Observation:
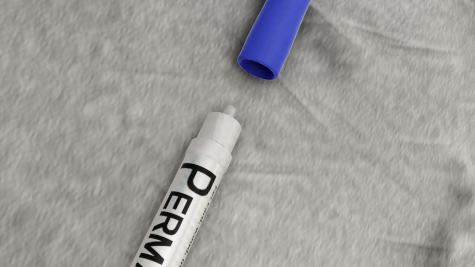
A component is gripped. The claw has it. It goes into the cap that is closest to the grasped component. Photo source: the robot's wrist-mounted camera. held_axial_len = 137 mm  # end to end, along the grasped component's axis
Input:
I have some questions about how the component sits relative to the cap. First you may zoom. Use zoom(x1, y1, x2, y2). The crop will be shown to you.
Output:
zoom(90, 0, 320, 230)
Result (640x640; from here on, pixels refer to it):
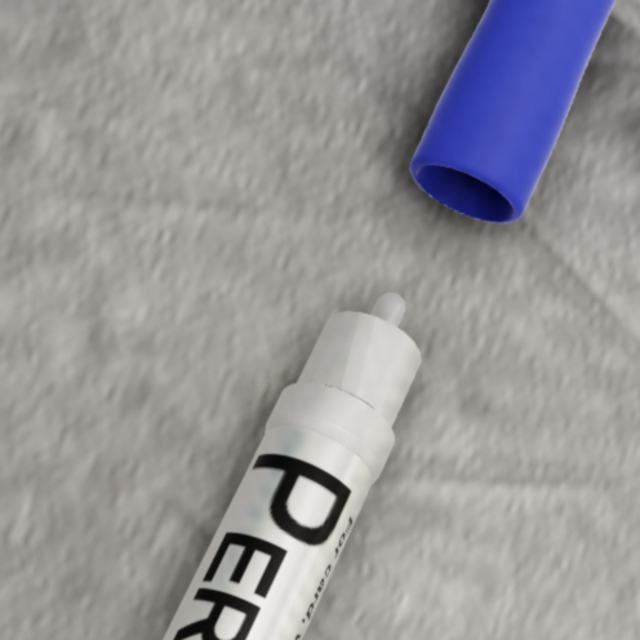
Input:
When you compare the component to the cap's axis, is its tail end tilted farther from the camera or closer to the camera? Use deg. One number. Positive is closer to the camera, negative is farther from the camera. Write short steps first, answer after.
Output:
If it were straight, the component would be seen about 74° from end-on
It's seen about 59° from end-on
Its tail end leans 74 - 59 = 15° closer to the camera, so its leading end points farther from the camera
Answer: 15
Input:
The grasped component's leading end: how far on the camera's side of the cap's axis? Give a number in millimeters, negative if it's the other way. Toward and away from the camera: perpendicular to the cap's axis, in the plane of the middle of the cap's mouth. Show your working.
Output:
Leading end at [396, 295], cap at [464, 193]
Gap along the axis ≈ 18.2 mm
Pushed straight in, it lands at [452, 174]
Its miss has a component of 13.0 px closer to the camera
Scale that way ≈ 2.72 px/mm
Offset = 13.0 / 2.72 = 4.8 mm
Answer: 4.8
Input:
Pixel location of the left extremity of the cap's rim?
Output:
[415, 171]
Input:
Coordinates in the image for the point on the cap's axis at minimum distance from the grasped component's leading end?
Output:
[409, 313]
